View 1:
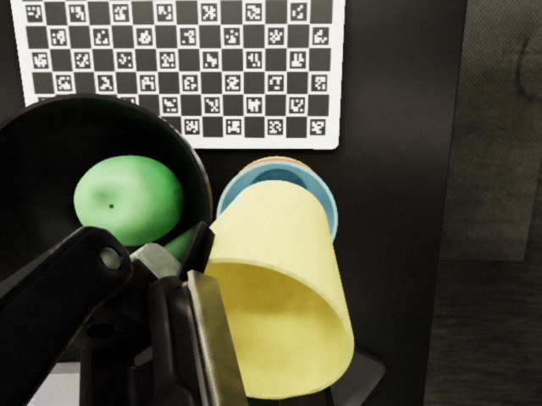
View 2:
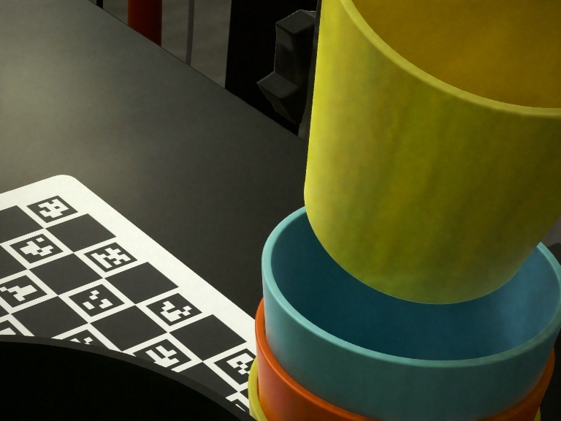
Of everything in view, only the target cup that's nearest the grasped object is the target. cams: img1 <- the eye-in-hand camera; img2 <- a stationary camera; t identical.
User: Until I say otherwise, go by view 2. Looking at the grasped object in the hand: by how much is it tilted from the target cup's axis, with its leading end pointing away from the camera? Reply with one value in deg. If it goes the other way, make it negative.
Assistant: 18
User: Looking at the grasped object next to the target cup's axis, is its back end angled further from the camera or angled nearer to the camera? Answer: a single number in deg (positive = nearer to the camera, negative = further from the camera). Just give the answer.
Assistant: 18
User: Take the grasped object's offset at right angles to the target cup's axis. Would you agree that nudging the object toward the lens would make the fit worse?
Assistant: No
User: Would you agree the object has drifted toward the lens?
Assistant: No
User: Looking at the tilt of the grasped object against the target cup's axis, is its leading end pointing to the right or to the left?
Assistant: Left
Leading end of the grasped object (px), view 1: x=278, y=223
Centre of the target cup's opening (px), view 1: x=276, y=221
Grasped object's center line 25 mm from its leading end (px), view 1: x=271, y=248
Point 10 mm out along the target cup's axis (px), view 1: x=276, y=225
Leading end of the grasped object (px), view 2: x=417, y=212
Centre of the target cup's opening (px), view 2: x=415, y=270
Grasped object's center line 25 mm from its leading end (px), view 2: x=442, y=147
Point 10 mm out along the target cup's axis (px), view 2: x=420, y=237
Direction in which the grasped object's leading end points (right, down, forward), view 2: [-0.17, 0.61, 0.77]
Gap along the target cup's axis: 15.4 mm
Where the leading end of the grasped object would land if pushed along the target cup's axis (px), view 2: x=409, y=263
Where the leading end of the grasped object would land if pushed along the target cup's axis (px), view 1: x=278, y=216
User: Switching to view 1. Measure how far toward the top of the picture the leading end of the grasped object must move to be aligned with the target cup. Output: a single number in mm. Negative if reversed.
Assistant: -3.2
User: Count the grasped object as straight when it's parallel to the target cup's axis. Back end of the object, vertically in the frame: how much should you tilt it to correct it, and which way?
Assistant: 18°, up
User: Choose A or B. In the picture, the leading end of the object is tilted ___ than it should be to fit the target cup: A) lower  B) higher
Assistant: B
